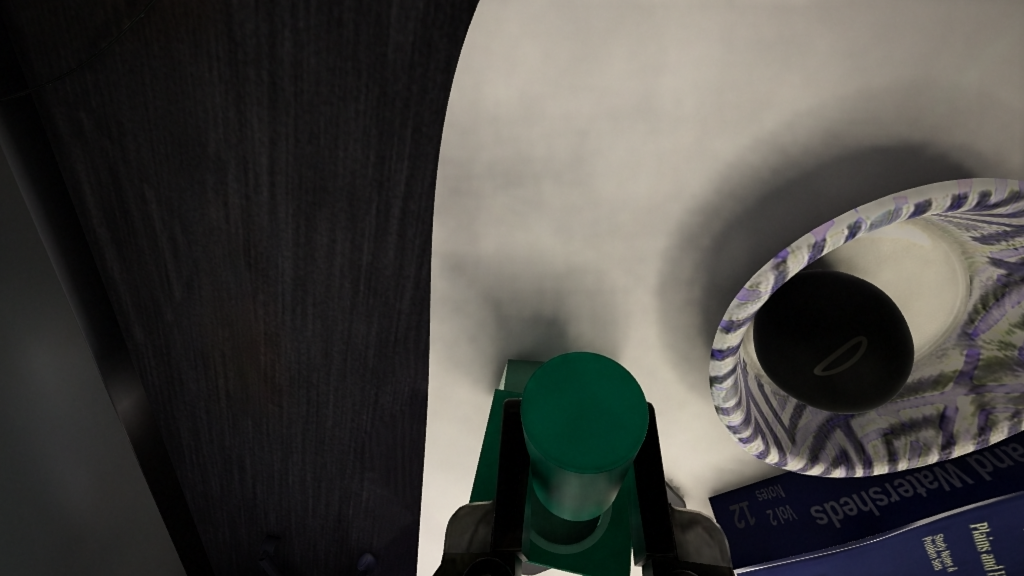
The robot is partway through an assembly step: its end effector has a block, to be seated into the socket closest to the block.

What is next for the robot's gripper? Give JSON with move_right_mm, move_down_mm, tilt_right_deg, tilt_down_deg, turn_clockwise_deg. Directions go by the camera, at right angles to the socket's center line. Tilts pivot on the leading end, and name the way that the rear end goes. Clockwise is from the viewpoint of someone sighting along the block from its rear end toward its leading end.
{"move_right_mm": -4.2, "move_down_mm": 3.2, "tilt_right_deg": -1, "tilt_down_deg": 4, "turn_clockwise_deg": 0}
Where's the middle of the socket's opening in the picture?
(562, 496)
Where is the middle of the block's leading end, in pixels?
(574, 472)
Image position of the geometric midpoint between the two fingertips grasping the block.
(577, 408)
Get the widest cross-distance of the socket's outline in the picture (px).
92
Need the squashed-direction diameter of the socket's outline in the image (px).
83
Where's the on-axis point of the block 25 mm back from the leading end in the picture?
(577, 450)
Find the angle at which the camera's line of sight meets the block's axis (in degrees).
14
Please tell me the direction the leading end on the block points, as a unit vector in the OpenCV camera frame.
[0.08, 0.60, 0.80]
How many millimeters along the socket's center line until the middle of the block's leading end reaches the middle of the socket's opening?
Hard to tell when looking along the axis: roughly 19 to 39 mm. A side view would settle it.
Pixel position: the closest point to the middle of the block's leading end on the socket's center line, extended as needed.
(562, 483)
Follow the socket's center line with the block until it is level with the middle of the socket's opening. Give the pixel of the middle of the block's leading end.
(572, 487)
